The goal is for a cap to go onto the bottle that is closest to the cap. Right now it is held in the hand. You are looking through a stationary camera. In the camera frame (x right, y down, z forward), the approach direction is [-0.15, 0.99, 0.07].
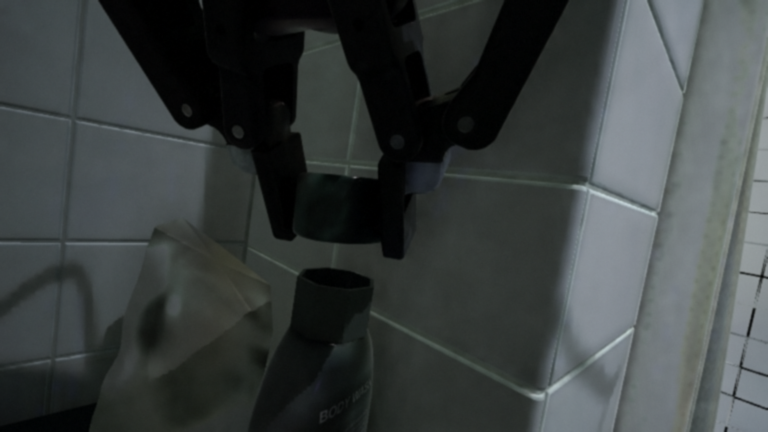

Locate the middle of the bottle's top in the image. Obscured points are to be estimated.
(336, 277)
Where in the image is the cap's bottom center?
(340, 237)
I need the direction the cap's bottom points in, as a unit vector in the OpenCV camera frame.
[-0.10, 0.99, 0.06]
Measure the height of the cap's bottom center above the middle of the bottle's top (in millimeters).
16.7 mm
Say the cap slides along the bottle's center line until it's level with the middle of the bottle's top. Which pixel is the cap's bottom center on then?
(334, 279)
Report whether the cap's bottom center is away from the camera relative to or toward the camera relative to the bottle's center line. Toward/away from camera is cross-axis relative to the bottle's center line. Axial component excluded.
toward
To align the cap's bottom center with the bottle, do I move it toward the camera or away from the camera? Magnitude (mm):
away, 4.0 mm
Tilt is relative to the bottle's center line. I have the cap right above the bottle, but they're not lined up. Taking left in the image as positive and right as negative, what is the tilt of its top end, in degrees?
3°
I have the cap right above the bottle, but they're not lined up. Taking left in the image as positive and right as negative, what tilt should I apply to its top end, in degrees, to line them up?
-3°
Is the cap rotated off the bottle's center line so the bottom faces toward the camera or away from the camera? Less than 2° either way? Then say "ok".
ok
